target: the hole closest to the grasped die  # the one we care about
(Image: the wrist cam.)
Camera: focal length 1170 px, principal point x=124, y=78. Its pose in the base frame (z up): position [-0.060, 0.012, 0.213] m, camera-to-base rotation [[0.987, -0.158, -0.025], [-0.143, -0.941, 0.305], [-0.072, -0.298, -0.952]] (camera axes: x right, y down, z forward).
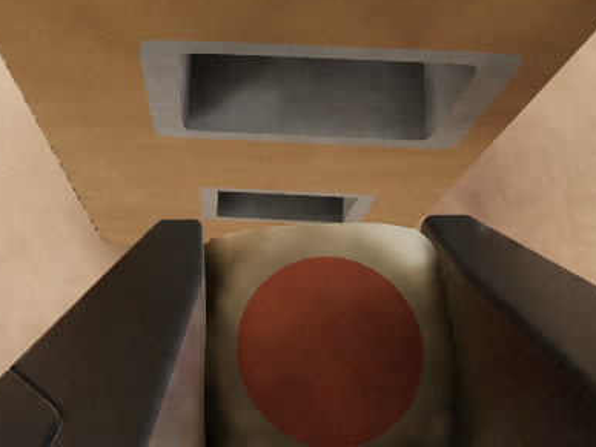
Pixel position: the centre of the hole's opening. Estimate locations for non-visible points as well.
x=314, y=101
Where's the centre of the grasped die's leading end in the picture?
x=309, y=239
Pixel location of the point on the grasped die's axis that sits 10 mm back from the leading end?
x=317, y=351
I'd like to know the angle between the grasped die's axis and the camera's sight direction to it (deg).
81
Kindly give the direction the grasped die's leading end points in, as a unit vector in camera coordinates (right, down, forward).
[-0.03, -0.96, 0.29]
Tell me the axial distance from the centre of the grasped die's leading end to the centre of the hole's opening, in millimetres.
14
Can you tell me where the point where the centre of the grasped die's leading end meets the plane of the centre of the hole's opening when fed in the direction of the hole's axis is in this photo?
x=312, y=93
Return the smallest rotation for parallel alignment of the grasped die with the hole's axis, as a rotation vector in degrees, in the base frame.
[-1, 0, -5]
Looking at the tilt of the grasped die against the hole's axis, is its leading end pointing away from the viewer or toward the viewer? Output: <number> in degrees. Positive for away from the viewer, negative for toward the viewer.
-1
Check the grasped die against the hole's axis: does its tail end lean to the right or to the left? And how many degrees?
5° right
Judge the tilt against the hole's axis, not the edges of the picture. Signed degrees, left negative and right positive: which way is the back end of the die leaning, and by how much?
+5°
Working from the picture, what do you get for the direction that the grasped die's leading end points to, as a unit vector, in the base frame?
[0.11, 0.99, 0.01]
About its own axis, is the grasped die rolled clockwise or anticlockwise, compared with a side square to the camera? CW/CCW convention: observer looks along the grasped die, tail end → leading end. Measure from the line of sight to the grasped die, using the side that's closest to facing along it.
clockwise
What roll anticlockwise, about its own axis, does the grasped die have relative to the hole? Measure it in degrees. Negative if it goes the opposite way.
0
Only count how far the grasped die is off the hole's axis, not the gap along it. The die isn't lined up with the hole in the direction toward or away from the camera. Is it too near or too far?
Too near
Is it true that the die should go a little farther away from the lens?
Yes
